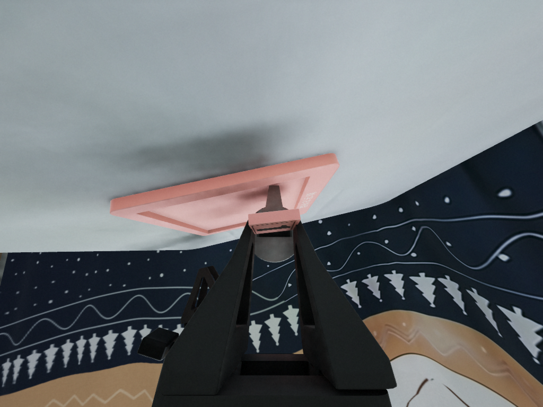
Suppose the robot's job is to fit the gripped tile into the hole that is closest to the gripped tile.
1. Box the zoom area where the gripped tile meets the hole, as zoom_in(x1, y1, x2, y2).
zoom_in(230, 180, 330, 280)
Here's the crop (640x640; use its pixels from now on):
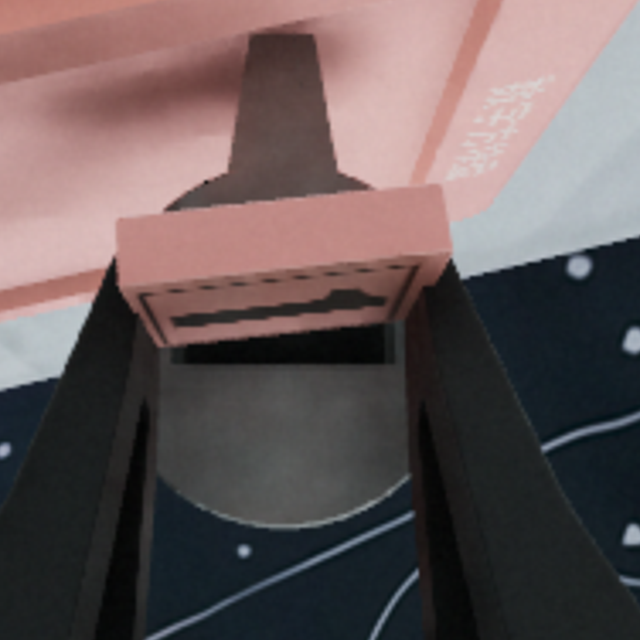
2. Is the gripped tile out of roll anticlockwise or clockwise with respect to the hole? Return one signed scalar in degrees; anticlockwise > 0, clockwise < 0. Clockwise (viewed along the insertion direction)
6
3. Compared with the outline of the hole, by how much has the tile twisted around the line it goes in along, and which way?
Anticlockwise, 6°.
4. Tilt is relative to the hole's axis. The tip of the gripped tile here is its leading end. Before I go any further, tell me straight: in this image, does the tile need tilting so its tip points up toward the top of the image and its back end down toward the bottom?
Yes
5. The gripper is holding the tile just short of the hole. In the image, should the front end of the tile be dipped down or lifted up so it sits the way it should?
up
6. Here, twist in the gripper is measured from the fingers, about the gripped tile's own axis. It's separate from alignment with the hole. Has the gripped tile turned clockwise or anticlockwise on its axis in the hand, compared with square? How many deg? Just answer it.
anticlockwise, 6 deg
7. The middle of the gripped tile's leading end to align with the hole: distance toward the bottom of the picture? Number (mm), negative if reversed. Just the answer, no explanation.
0
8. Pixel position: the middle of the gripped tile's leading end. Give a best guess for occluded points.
(282, 305)
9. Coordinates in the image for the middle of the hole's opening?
(283, 336)
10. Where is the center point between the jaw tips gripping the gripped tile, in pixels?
(281, 269)
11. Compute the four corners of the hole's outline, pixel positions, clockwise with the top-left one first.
(172, 309), (393, 308), (395, 364), (171, 364)
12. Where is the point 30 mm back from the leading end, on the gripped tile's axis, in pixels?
(283, 234)
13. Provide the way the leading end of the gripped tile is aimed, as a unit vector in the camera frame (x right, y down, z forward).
[0.01, 0.35, 0.94]
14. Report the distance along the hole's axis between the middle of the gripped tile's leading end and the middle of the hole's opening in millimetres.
Unclear from nearly end-on: about 21 to 37 mm. A look from the side would help.
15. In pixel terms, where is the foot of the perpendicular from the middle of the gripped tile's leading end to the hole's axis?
(280, 308)
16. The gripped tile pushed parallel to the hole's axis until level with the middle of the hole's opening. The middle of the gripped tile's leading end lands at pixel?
(284, 333)
